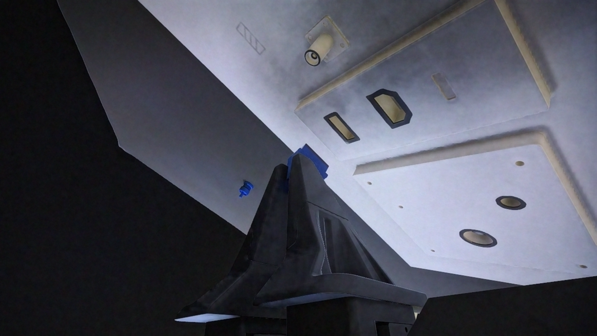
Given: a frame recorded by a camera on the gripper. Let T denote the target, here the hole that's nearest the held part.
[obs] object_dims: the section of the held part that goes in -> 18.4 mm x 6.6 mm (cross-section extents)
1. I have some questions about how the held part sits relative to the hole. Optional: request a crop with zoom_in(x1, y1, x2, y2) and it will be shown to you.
zoom_in(270, 80, 390, 200)
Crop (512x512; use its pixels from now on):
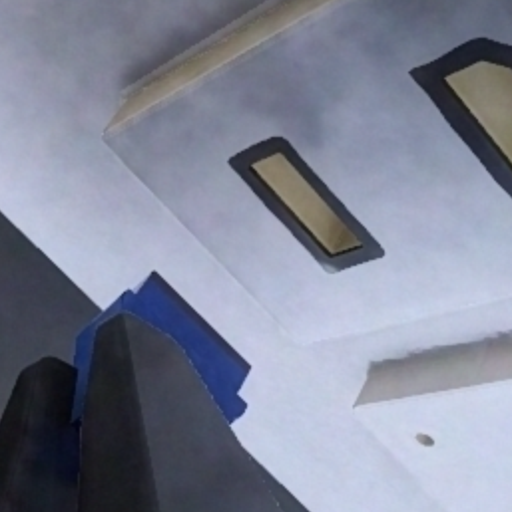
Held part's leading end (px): x=187, y=332
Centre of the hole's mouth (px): x=305, y=207
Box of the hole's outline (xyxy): [245, 151, 365, 258]
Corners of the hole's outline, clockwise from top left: x=245, y=167, x=280, y=151, x=365, y=247, x=329, y=258
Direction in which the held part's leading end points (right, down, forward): [0.35, -0.50, 0.79]
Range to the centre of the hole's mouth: 17.3 cm
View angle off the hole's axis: 51°
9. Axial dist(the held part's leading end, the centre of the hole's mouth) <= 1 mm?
No
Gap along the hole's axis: 28.3 mm
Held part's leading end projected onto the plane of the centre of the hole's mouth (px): x=277, y=189
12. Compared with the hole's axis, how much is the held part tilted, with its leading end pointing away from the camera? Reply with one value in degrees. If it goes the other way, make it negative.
+25
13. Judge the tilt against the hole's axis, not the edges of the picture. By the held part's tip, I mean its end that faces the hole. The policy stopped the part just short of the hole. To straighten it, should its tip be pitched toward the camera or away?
Its tip should be pitched toward the camera.
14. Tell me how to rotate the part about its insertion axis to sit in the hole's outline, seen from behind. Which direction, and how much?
Clockwise, 10 degrees
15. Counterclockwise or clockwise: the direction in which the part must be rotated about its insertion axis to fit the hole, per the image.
clockwise
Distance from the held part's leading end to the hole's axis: 4.9 mm
